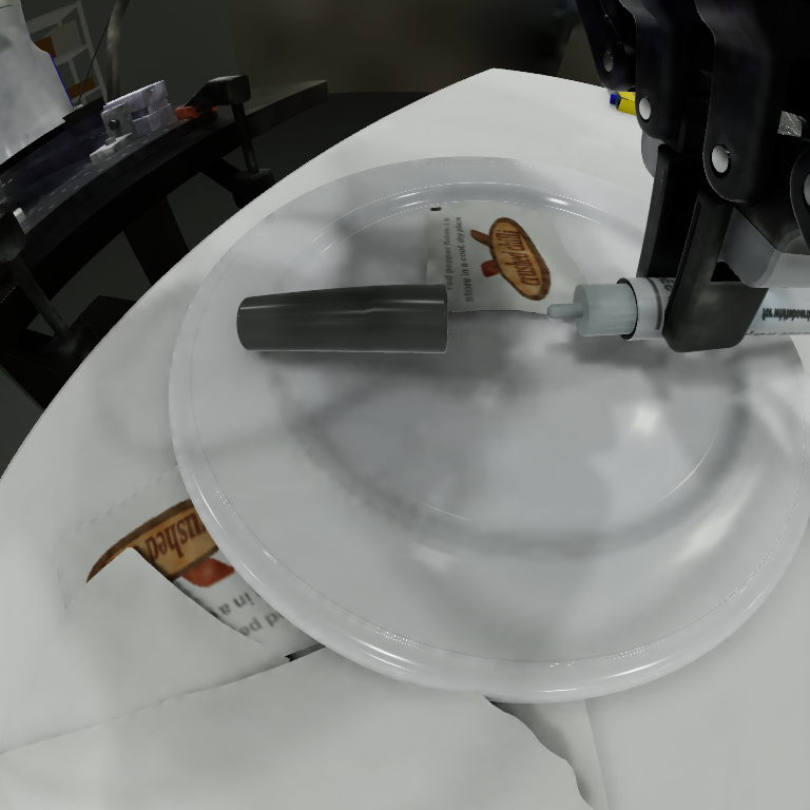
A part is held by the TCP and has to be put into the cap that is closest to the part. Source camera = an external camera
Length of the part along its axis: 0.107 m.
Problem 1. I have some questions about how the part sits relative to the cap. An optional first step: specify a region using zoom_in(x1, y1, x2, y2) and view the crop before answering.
zoom_in(420, 150, 710, 440)
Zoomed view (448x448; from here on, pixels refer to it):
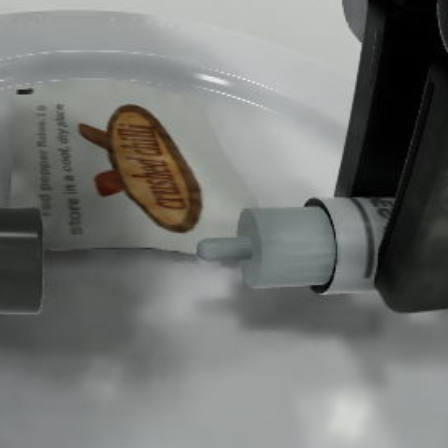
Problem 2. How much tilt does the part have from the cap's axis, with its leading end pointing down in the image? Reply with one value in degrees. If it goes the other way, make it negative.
6
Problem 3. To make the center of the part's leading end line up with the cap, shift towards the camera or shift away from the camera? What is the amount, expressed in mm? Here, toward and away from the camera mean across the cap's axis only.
Hard to tell from this view: probably between 9.0 mm towards and 11.0 mm away. I'd look again from closer, or from another side.
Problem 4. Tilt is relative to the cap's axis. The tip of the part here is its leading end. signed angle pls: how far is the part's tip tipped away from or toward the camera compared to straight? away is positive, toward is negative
+4°
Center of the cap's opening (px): (40, 260)
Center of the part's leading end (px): (196, 250)
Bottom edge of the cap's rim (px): (40, 303)
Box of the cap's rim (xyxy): [39, 218, 43, 303]
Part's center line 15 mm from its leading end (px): (294, 246)
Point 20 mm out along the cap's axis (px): (179, 264)
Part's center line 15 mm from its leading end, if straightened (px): (292, 256)
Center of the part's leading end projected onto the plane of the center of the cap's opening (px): (41, 246)
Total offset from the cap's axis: 3.5 mm
